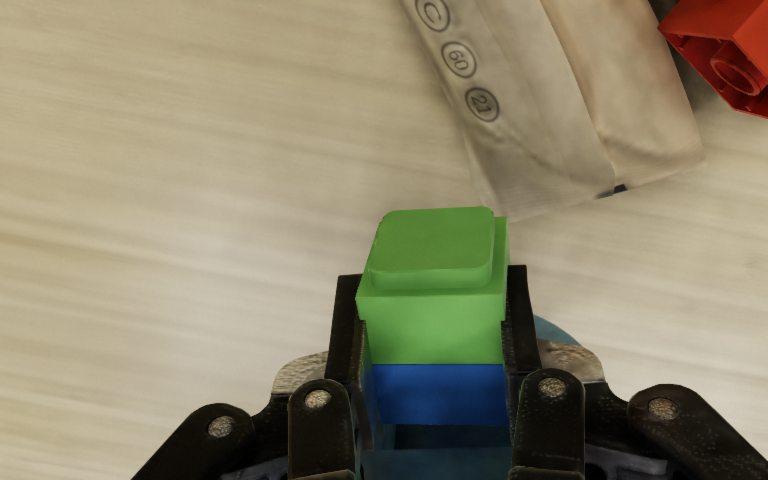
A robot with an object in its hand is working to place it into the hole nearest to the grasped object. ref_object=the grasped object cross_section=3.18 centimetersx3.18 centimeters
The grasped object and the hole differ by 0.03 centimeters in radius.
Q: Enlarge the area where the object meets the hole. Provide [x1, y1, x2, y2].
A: [300, 90, 690, 480]
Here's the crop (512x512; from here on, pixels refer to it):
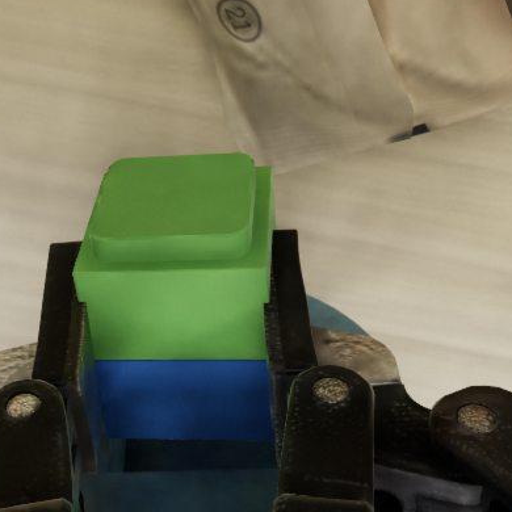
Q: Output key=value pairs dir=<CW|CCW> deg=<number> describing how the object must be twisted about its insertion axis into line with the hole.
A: dir=CCW deg=4
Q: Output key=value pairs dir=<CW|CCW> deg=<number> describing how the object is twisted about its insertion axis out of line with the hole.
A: dir=CW deg=4
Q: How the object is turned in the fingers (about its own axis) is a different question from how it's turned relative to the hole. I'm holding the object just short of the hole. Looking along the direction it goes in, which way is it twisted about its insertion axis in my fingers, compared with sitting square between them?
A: Clockwise
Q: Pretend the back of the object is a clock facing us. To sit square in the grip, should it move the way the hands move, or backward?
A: It should move backward, 6°.
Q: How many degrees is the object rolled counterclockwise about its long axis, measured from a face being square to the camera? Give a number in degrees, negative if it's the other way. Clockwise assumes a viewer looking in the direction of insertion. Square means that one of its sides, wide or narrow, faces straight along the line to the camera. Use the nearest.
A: -10
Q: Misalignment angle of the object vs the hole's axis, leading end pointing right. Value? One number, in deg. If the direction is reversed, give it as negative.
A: 1
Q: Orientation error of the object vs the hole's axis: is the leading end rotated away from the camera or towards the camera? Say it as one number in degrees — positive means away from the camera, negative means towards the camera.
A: -2
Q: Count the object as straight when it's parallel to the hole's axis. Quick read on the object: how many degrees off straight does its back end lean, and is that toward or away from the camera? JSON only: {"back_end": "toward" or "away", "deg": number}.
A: {"back_end": "away", "deg": 2}
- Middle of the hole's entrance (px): (194, 404)
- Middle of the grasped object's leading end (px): (199, 379)
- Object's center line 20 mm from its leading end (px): (188, 298)
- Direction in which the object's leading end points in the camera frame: [0.15, 0.84, 0.52]
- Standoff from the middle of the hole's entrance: 5 mm
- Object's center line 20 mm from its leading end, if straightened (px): (190, 301)
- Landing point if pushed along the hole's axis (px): (201, 397)
